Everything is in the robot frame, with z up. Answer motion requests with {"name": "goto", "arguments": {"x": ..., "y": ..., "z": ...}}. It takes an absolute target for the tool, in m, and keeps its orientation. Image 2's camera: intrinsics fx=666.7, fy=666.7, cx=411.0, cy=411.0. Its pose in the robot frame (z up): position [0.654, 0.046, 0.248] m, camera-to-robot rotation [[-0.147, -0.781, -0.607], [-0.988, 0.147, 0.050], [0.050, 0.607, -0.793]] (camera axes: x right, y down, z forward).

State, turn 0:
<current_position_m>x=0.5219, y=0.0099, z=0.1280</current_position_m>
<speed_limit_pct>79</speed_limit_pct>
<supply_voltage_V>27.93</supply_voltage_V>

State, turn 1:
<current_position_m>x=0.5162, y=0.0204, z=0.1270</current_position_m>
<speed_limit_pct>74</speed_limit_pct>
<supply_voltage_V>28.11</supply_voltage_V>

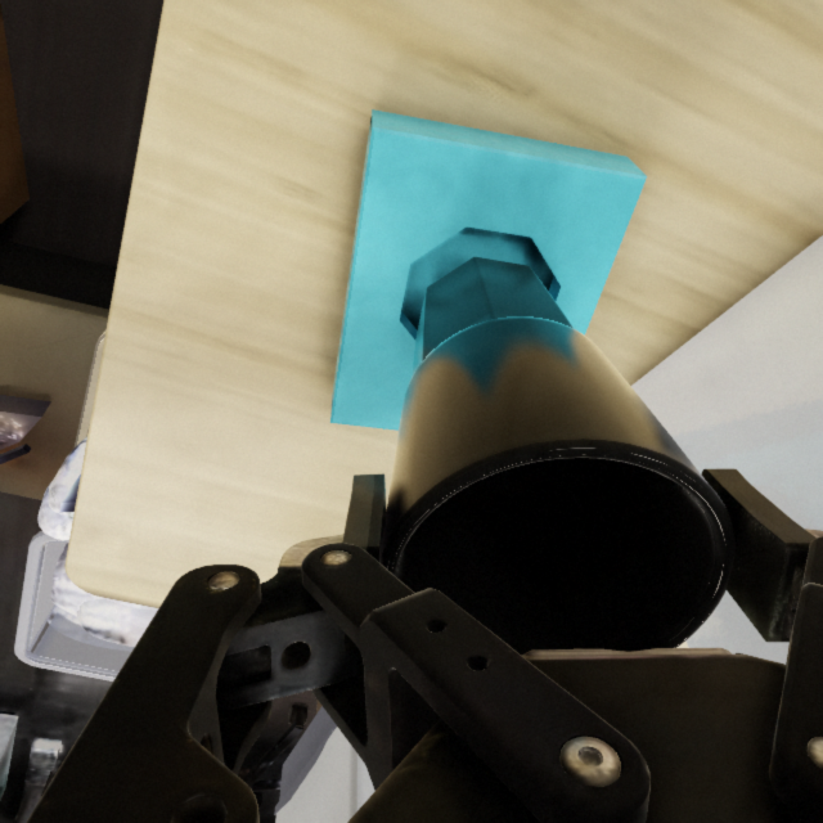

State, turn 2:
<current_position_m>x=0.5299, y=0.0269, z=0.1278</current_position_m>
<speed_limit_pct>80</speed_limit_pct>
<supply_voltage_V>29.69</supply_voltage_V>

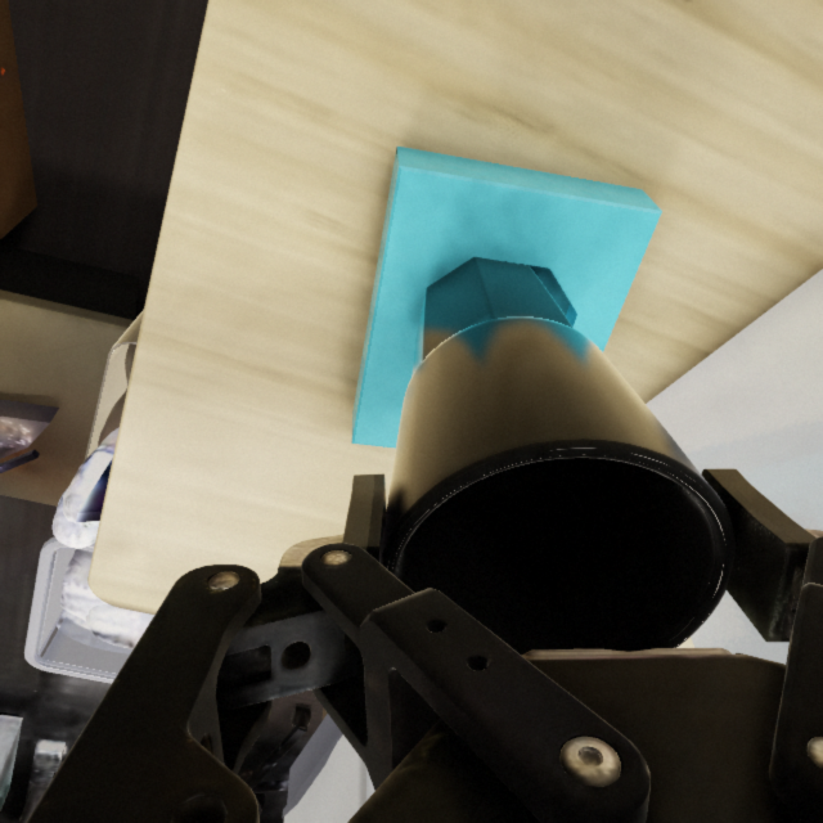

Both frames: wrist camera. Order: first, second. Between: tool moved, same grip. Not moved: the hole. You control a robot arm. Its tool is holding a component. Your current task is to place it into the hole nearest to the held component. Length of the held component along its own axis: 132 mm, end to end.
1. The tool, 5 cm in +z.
{"name": "goto", "arguments": {"x": 0.5299, "y": 0.0269, "z": 0.1778}}
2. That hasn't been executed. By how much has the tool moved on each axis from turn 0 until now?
x=0.0080, y=0.0170, z=-0.0002
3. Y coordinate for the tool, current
0.0269 m
